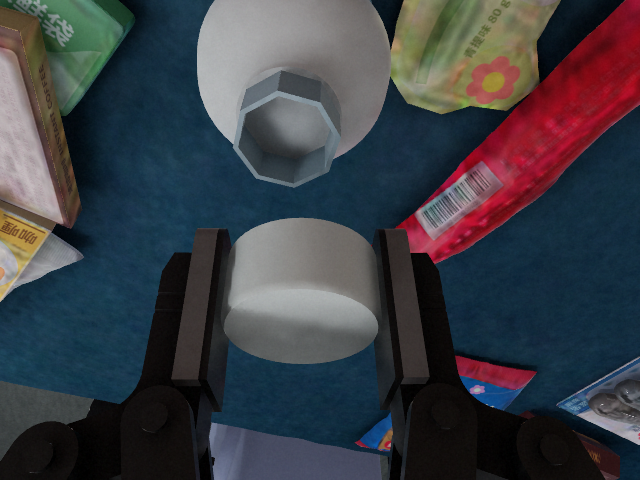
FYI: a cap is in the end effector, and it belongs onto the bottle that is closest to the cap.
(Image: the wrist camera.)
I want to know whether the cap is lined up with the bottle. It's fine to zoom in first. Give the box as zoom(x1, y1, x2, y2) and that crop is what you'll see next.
zoom(70, 0, 450, 380)
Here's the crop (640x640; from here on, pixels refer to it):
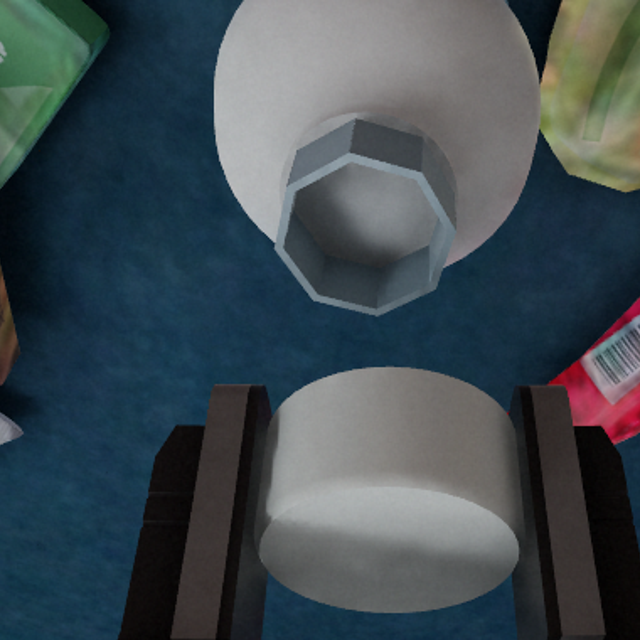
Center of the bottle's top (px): [364, 240]
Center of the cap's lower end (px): [392, 449]
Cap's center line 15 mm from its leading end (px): [390, 540]
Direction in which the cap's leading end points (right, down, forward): [0.00, -0.78, 0.63]
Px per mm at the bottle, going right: 6.0
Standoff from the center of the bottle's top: 35.5 mm
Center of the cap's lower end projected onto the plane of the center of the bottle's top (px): [398, 310]
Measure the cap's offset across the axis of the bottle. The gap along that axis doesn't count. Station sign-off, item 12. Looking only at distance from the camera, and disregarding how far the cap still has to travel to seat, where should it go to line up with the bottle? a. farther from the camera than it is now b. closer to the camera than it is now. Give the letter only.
b
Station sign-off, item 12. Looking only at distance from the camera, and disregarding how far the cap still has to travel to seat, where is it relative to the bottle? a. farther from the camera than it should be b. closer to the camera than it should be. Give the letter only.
a
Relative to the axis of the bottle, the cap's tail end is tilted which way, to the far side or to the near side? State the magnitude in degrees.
Far side, 10.6 degrees
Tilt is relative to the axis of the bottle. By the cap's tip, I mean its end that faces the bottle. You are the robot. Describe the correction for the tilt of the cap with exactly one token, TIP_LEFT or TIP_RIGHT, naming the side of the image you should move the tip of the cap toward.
TIP_RIGHT
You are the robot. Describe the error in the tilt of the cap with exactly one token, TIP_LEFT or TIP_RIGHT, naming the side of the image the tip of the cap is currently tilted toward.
TIP_LEFT
